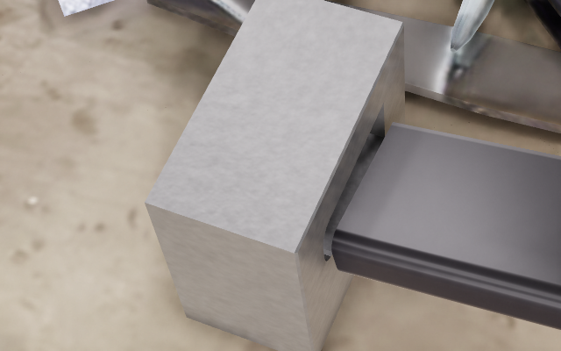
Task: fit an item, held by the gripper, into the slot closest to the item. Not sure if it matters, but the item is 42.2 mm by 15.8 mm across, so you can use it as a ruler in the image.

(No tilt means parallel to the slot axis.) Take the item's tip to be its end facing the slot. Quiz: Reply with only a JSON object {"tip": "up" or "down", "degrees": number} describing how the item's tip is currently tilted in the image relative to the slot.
{"tip": "down", "degrees": 4.2}
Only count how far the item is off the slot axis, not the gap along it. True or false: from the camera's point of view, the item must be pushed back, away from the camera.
False
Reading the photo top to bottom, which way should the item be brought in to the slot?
Toward the top
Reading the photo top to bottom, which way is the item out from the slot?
Toward the bottom
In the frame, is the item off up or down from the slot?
down
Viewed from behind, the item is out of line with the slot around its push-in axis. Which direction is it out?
Clockwise
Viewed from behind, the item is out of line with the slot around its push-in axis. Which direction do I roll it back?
Counterclockwise
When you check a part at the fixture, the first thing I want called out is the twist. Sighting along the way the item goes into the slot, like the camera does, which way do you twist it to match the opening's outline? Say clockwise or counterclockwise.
counterclockwise
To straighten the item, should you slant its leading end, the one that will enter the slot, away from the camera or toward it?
toward
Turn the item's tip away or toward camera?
toward
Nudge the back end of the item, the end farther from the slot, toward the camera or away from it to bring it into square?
Away from it
